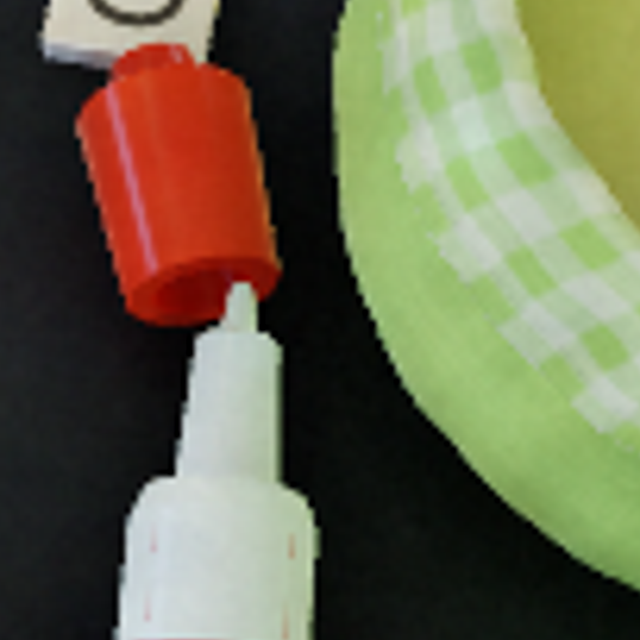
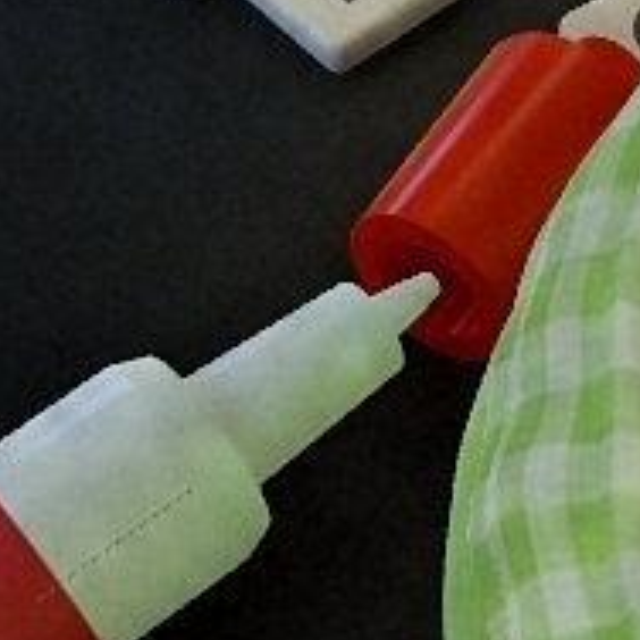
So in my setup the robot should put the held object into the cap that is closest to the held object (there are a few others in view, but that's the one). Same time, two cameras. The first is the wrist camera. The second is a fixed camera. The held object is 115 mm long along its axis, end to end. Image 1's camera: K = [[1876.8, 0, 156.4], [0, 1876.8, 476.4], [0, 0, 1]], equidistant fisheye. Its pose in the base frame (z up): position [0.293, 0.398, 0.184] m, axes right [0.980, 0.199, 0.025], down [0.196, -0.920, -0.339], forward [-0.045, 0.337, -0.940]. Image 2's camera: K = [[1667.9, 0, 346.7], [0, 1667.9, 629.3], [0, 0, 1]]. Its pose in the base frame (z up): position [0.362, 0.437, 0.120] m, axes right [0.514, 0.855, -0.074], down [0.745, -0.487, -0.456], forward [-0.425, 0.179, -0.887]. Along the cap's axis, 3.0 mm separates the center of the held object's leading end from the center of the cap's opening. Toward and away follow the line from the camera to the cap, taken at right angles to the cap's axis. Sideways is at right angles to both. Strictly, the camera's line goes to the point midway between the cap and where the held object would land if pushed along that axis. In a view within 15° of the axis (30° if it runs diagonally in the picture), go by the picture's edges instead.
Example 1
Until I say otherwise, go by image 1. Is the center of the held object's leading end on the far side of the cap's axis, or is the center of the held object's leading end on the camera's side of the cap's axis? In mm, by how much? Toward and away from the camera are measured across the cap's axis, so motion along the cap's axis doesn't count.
camera's side, 6 mm

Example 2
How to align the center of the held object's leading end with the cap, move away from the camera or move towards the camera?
away

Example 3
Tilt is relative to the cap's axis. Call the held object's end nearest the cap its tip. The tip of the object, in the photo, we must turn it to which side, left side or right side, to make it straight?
left

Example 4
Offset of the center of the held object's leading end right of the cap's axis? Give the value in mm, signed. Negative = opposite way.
+4

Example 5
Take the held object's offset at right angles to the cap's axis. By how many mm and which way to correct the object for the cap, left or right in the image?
4 mm left
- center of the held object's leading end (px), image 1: [242, 285]
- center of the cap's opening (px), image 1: [203, 291]
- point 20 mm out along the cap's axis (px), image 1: [243, 470]
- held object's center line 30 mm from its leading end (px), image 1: [218, 577]
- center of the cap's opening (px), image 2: [427, 290]
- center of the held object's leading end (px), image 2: [434, 281]
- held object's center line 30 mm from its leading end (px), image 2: [125, 501]
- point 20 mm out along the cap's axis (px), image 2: [282, 459]
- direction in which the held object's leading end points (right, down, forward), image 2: [0.79, -0.59, 0.18]
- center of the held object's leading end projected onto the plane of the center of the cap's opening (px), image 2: [455, 256]
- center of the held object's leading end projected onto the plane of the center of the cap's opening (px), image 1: [236, 259]

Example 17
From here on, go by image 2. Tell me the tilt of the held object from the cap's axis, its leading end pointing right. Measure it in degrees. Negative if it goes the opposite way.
+13

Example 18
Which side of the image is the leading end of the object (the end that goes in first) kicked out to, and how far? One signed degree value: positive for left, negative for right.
-13°
